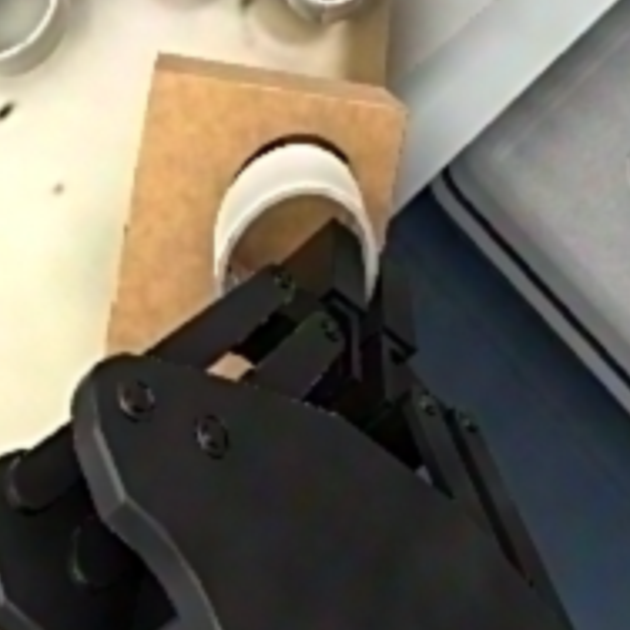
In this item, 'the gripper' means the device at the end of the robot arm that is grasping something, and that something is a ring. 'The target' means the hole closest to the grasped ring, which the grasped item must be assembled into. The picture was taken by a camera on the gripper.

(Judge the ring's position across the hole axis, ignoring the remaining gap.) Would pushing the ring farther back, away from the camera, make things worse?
No

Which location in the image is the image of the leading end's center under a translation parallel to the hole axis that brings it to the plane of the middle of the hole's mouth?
(282, 206)

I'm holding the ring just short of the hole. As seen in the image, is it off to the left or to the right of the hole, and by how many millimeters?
To the left, 1.2 mm

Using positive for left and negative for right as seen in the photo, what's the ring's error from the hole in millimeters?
+1.2 mm

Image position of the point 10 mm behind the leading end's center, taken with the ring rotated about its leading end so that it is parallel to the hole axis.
(294, 246)

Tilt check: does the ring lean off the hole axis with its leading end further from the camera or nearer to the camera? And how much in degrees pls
8° nearer

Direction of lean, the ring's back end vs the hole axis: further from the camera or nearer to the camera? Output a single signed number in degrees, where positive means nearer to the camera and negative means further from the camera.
-8

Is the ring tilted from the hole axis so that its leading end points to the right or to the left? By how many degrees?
4° right

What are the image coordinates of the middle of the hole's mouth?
(291, 216)

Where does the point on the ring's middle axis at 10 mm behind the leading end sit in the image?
(292, 254)

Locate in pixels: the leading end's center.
(288, 227)

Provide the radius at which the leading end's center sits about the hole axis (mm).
3.0
